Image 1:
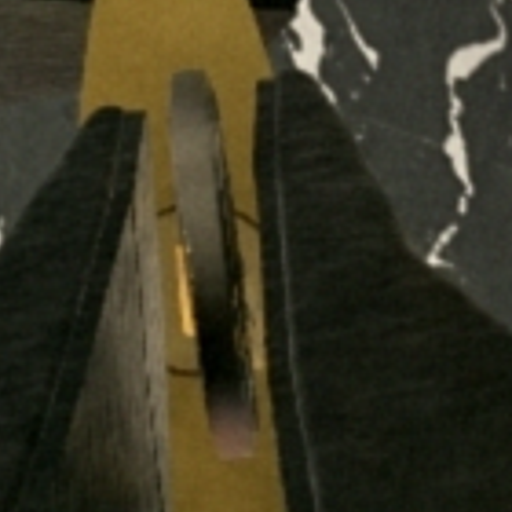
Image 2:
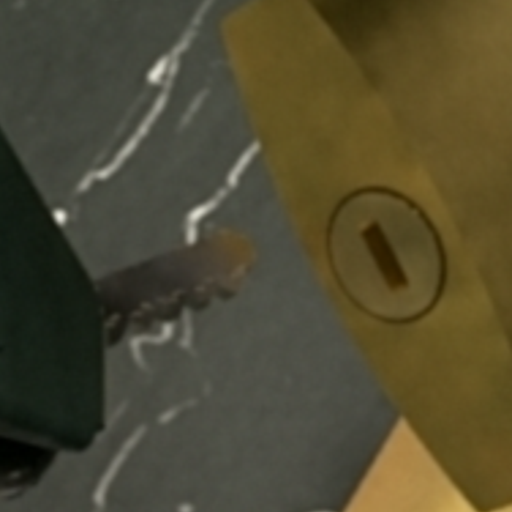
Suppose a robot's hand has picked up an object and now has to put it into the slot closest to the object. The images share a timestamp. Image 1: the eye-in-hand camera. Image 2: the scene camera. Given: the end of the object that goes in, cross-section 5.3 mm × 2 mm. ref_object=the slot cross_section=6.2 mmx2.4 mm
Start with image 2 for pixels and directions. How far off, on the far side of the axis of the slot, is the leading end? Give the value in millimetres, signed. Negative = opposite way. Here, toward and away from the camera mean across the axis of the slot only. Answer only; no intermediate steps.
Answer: 3.0
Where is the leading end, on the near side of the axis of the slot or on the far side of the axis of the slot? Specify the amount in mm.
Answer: 3.0 mm to the far side
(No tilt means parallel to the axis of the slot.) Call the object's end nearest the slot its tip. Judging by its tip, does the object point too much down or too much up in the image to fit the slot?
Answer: down
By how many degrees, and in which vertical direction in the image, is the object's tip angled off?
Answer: 5.9° down
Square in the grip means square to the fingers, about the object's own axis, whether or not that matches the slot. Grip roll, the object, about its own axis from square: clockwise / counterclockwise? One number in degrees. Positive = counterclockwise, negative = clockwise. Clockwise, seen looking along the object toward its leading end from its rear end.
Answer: 4.8
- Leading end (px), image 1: [247, 340]
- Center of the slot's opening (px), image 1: [197, 288]
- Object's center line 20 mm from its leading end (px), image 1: [229, 301]
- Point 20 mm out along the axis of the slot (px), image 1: [170, 211]
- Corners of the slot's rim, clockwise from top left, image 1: [174, 245], [209, 240], [220, 332], [184, 336]
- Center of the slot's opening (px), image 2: [384, 256]
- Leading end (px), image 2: [246, 248]
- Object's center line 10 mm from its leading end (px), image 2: [165, 281]
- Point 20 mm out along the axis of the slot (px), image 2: [243, 345]
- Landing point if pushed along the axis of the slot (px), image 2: [321, 204]
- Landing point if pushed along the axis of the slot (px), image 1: [257, 375]
